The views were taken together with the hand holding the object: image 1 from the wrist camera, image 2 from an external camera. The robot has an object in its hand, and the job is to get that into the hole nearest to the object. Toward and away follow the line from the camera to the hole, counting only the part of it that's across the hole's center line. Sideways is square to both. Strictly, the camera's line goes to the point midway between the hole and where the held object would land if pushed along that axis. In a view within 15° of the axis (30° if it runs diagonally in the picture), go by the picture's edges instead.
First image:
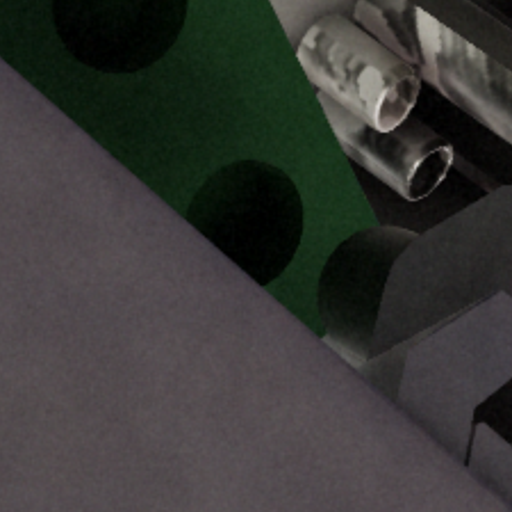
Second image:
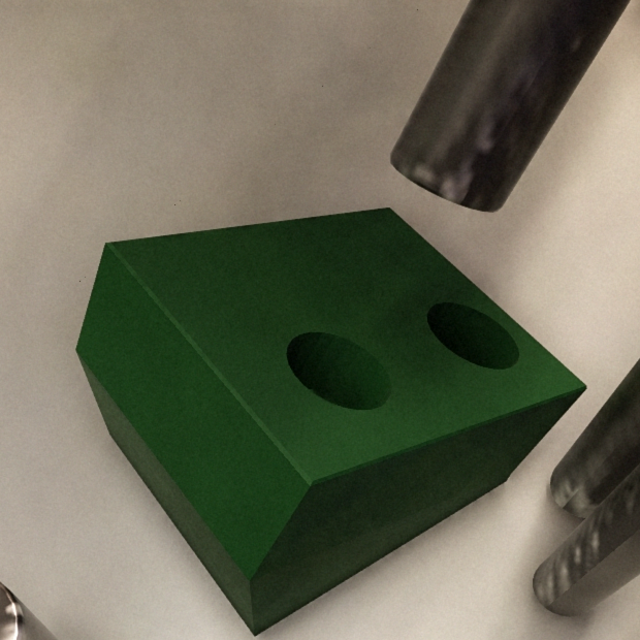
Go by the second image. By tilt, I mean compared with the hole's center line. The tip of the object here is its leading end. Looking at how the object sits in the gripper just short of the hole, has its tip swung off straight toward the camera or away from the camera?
Its tip has swung 11° toward the camera.

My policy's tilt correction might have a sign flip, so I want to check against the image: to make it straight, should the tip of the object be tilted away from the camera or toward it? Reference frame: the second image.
The tip should be tilted away from the camera.

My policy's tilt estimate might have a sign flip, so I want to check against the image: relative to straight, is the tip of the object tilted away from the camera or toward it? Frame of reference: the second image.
The tip is tilted toward the camera.
